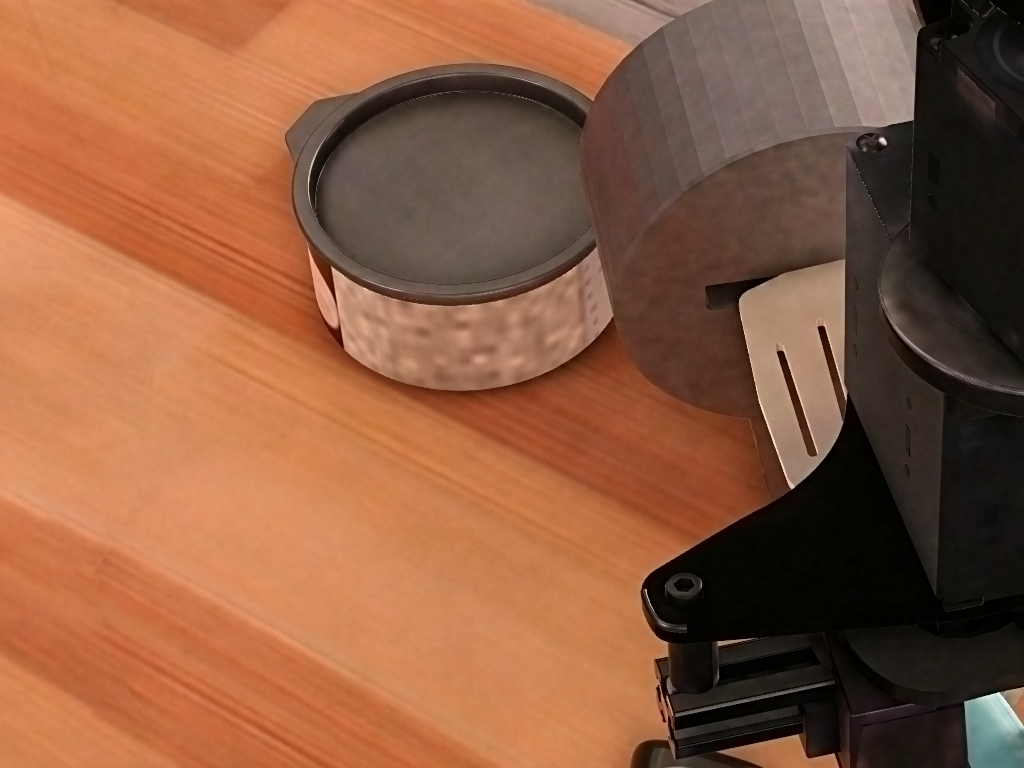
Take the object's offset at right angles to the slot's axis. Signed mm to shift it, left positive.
3.1 mm
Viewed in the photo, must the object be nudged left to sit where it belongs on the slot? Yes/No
Yes
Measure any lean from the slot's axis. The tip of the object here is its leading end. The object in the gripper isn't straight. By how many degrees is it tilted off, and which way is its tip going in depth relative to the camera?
2°, tip toward the camera
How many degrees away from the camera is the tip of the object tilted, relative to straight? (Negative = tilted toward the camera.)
-2°
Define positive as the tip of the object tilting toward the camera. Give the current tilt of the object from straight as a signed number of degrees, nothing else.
2
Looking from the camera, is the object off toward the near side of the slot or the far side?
Near side
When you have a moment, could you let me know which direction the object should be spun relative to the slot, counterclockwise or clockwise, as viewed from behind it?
Clockwise
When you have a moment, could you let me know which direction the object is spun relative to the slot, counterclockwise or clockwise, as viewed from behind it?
Counterclockwise
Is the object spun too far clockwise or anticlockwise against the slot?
anticlockwise
